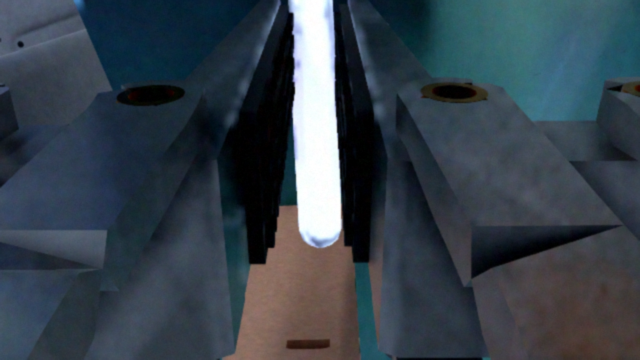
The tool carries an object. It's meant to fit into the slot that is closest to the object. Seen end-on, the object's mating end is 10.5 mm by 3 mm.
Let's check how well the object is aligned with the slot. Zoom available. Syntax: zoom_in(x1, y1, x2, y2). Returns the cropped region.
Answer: zoom_in(130, 20, 470, 360)
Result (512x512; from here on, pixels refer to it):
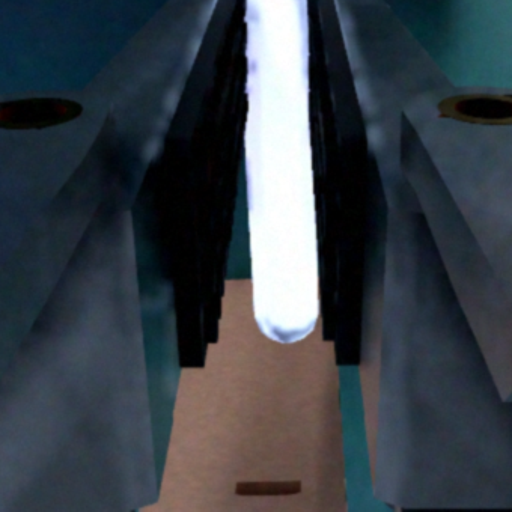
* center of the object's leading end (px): (287,340)
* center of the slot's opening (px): (268,488)
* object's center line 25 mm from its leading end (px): (281,190)
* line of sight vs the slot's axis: 53°
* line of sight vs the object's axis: 70°
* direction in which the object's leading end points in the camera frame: [0.04, 0.97, 0.23]
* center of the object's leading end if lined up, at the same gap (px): (258,348)
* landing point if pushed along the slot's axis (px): (294,479)
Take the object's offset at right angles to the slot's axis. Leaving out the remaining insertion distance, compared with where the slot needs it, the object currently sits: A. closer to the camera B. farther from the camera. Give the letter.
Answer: B
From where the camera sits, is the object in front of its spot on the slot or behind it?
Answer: behind
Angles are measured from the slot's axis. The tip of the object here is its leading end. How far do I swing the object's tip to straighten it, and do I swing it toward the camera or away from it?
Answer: 9°, away from the camera
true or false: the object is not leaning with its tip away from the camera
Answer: true
